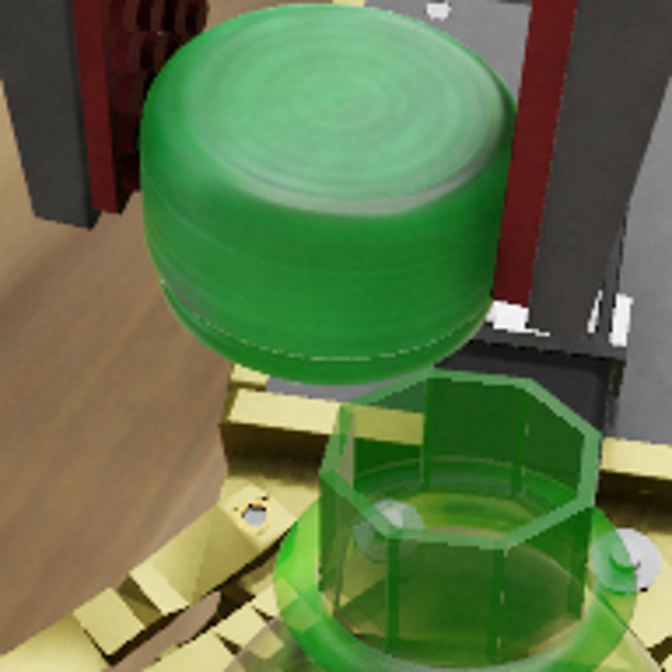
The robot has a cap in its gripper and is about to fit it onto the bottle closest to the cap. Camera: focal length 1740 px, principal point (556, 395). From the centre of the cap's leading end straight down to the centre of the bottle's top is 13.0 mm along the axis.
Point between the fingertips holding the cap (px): (346, 156)
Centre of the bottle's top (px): (463, 453)
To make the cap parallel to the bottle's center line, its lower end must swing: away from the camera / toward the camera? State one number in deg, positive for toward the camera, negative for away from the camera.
10
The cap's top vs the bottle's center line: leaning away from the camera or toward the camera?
Toward
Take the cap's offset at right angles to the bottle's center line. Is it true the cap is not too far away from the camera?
No
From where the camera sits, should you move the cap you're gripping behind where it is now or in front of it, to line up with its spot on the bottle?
In front
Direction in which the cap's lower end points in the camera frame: [-0.14, 0.68, 0.72]
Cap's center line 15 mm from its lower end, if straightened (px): (328, 104)
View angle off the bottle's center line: 51 degrees
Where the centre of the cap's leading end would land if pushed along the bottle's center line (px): (330, 389)
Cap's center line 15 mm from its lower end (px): (337, 122)
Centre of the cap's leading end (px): (329, 265)
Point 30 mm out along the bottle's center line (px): (480, 140)
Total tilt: 10 degrees
